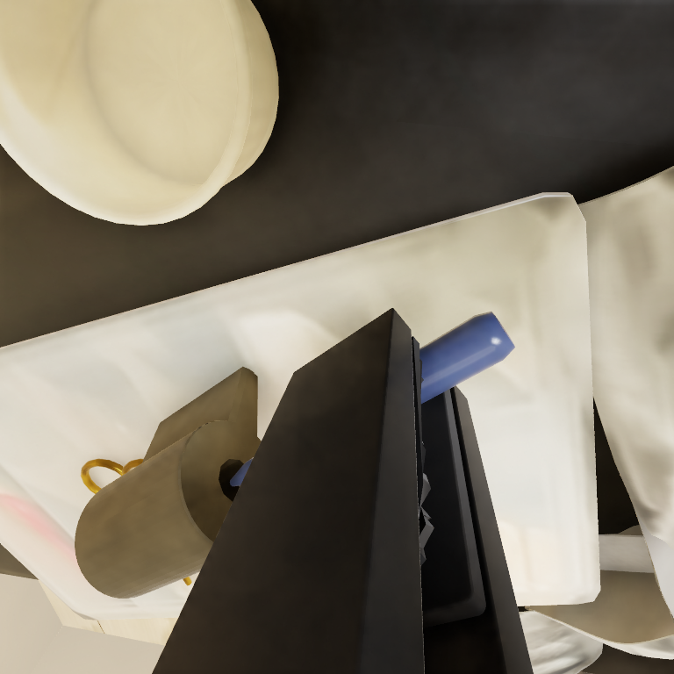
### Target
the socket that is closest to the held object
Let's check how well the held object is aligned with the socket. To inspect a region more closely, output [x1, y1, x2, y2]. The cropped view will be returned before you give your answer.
[180, 430, 280, 530]
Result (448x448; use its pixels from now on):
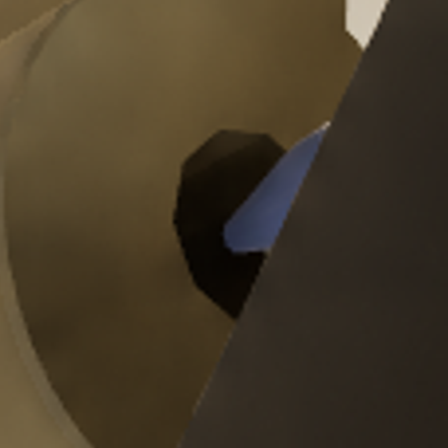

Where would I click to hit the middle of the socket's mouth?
[255, 226]

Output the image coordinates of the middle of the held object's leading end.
[236, 236]

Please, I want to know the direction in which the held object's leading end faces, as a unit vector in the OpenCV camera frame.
[-0.76, 0.52, 0.39]

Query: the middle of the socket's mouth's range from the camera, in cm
11.8 cm

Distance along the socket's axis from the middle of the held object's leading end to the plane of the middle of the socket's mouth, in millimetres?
2 mm

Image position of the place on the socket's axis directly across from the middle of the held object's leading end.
[277, 214]

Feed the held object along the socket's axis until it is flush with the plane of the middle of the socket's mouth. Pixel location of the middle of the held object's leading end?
[214, 247]

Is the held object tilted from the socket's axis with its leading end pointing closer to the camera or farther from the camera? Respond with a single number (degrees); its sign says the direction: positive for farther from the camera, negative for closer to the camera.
1

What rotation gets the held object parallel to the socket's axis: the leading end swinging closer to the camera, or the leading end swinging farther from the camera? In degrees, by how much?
Closer, 1°

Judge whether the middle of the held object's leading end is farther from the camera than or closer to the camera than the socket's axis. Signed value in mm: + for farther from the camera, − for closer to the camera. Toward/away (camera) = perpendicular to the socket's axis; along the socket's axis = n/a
-4
